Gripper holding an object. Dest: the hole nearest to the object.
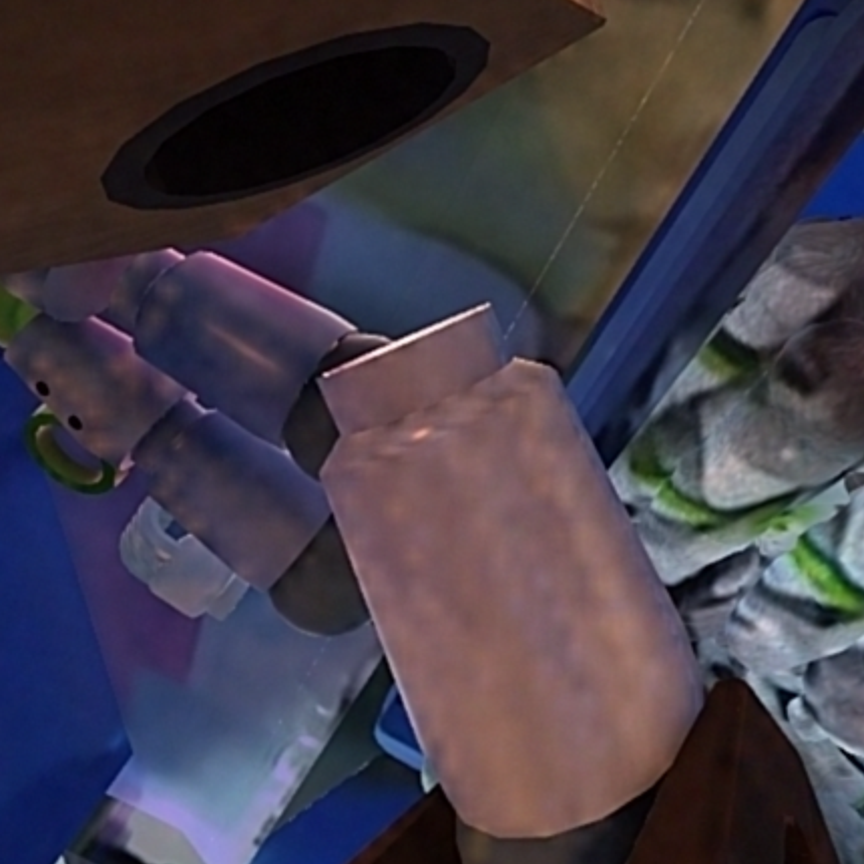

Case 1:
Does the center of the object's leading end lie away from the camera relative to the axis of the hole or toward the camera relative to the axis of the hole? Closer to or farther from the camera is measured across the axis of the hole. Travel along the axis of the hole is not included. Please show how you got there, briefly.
Leading end at (404,340), hole at (309,129)
Gap along the axis ≈ 24.8 mm
Pushed straight in, it lands at (317,143)
Its miss has a component of 16.8 px away from the camera
Scale that way ≈ 2.55 px/mm
Offset = 16.8 / 2.55 = 6.6 mm
Answer: away

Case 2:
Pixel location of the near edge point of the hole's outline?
(284,73)

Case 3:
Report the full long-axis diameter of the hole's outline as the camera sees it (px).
331

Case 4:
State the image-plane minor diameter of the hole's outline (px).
100

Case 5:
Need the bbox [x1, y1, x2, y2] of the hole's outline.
[143, 46, 456, 196]

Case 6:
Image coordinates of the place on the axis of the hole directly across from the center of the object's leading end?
(403,342)
